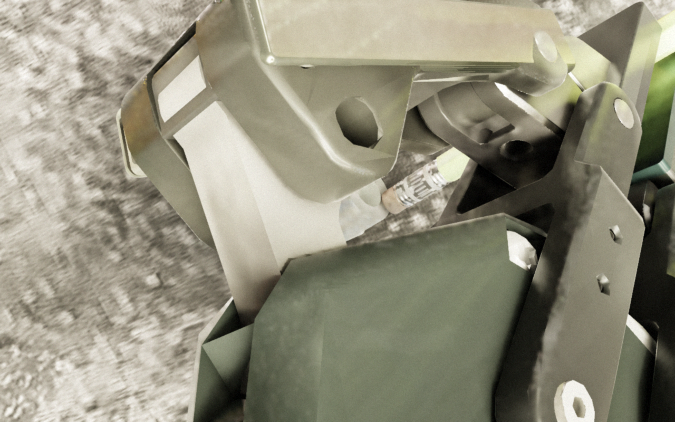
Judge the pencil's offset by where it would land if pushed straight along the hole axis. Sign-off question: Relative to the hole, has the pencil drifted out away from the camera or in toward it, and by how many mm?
Out away from the camera, 5 mm
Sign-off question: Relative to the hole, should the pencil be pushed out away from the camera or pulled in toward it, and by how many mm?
In toward the camera, 5 mm
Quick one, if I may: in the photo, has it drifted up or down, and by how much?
Down, 6 mm
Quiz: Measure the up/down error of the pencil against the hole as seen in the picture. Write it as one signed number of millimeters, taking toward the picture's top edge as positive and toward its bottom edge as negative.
-6 mm
